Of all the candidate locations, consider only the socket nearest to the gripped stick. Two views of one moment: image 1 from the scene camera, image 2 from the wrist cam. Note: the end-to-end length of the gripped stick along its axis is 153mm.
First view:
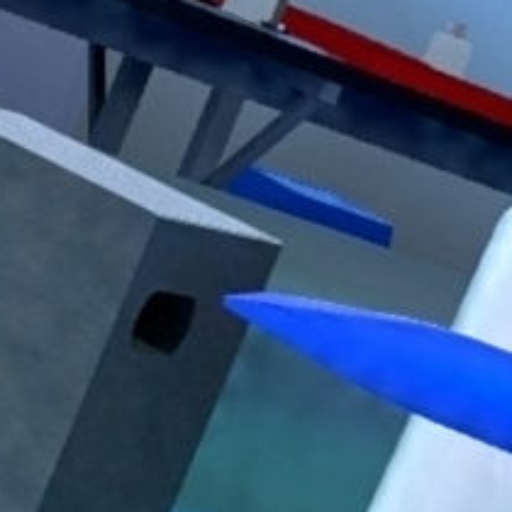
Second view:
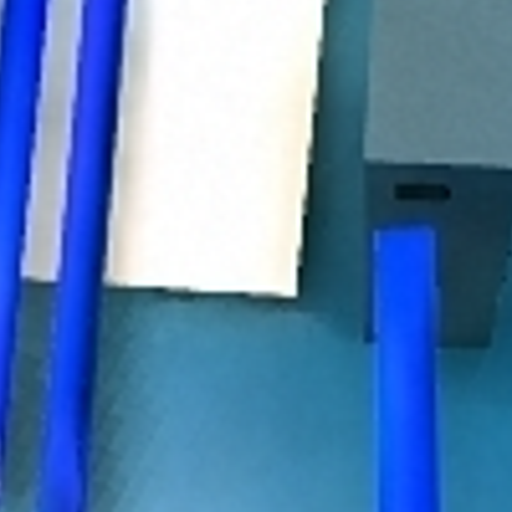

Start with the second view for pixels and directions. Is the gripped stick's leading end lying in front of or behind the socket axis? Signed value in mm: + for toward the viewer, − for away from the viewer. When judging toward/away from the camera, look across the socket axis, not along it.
+6

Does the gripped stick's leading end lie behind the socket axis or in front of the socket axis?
in front

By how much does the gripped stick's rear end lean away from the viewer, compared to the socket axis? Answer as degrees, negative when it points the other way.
-5

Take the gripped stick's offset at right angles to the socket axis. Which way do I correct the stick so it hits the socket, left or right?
right
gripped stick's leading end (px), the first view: (243,297)
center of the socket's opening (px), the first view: (163,323)
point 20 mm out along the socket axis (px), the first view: (324,410)
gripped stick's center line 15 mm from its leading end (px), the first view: (378,350)
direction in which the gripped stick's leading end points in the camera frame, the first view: [-0.76, -0.31, 0.57]
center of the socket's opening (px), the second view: (419,192)
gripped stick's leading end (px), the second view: (405,229)
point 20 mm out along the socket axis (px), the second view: (413,323)
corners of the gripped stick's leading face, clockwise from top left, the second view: (374,229), (434,225), (435,229), (376,233)
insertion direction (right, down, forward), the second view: [0.05, -0.97, 0.26]
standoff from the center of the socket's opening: 8 mm
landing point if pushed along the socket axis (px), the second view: (407,174)
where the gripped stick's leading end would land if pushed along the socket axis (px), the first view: (176,262)
